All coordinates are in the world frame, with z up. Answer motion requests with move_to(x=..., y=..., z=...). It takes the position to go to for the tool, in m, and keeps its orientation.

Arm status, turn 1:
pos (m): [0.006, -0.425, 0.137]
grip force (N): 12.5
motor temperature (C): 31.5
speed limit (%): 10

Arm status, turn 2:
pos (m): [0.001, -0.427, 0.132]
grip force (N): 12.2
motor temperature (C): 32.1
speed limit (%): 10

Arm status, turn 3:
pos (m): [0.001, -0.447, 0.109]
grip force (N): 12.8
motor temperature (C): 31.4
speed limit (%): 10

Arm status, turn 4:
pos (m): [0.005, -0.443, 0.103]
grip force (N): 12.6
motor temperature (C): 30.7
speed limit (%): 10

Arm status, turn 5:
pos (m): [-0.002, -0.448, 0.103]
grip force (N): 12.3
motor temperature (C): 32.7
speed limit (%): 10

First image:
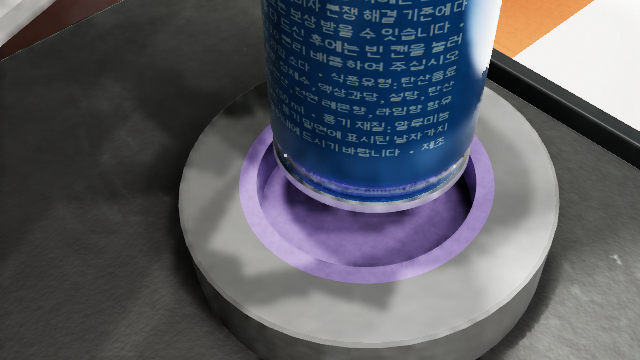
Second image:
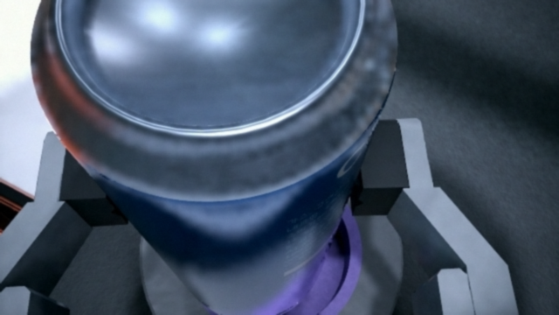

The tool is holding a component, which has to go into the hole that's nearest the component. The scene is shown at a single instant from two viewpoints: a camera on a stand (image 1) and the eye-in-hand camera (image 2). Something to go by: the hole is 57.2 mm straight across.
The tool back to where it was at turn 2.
move_to(x=0.001, y=-0.427, z=0.132)

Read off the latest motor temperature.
32.7 C

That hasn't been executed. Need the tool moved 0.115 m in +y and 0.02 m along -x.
move_to(x=-0.022, y=-0.333, z=0.103)
